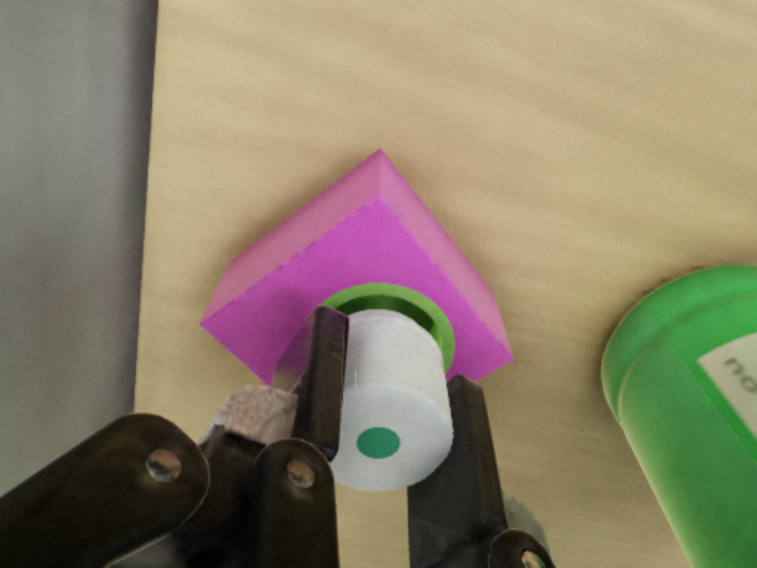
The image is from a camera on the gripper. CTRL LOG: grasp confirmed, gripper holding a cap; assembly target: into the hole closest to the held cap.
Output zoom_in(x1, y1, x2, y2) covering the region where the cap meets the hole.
zoom_in(320, 230, 600, 510)
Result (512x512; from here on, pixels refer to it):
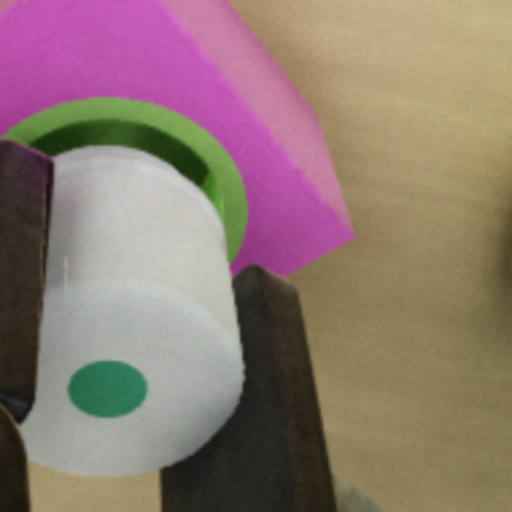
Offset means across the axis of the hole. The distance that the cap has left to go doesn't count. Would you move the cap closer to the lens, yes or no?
No
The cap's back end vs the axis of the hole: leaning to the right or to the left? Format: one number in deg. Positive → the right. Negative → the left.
+1
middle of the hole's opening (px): (107, 217)
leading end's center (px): (104, 226)
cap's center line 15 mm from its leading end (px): (105, 303)
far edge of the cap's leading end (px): (103, 300)
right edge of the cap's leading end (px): (201, 226)
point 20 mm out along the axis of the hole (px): (106, 318)
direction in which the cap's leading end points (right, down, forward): [-0.02, -0.51, 0.86]
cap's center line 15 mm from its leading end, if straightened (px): (102, 302)
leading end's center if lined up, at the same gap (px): (107, 239)
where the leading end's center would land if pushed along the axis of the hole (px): (104, 204)
